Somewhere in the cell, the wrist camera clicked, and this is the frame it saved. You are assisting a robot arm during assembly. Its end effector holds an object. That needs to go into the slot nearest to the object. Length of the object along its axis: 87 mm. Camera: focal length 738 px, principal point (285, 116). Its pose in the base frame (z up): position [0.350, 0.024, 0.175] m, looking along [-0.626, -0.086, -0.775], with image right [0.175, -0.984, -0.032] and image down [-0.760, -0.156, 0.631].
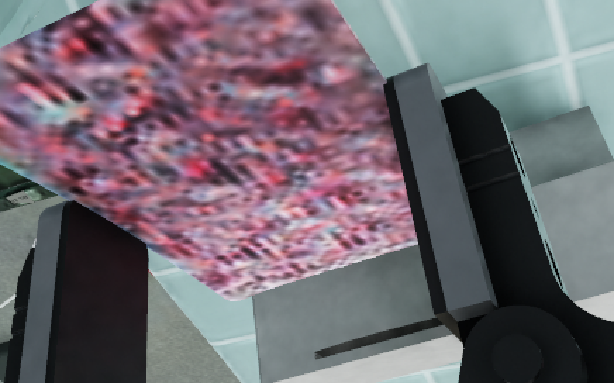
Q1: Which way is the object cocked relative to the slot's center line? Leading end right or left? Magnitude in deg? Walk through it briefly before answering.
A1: Leading end at (349, 263)
50 mm back along its center line: (228, 154)
If it were straight, that would be at (229, 158)
The difference has a component of 1.5 px left
At about 5.64 px/mm, that's 1.5 / 5.64 = 0.3 mm
Its rear end leans asin(0.3 / 50) = 0° that way
Answer: 0°
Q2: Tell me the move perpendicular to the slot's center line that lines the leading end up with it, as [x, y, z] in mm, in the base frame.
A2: [1.3, -4.1, 4.6]
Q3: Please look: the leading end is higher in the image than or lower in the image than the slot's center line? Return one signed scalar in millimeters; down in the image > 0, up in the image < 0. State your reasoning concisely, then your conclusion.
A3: Leading end at (349, 263), slot at (423, 325)
Gap along the axis ≈ 34.4 mm
Pushed straight in, it lands at (403, 309)
Its miss has a component of 17.9 px up in the image
Scale that way ≈ 4.11 px/mm
Offset = 17.9 / 4.11 = 4.4 mm
Answer: -4.4
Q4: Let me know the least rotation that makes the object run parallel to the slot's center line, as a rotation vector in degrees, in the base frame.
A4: [1, -1, 0]
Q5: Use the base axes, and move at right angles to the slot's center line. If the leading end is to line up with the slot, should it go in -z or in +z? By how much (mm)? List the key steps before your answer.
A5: Move right ≈ 4.6 mm, along [0.57, -0.81, 0.11]
Move down in the image ≈ 4.3 mm, along [-0.30, -0.09, 0.95]
z: 4.6 × 0.11 + 4.3 × 0.95 = 4.6 mm
Answer: 4.6 mm +z
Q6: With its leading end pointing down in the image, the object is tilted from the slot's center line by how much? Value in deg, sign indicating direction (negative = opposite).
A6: +1
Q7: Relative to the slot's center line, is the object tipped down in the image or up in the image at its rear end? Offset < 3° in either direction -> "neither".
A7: neither
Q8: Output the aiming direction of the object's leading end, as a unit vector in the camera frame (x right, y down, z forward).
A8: [0.45, 0.49, 0.74]
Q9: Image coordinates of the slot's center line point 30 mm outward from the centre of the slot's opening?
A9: (379, 286)
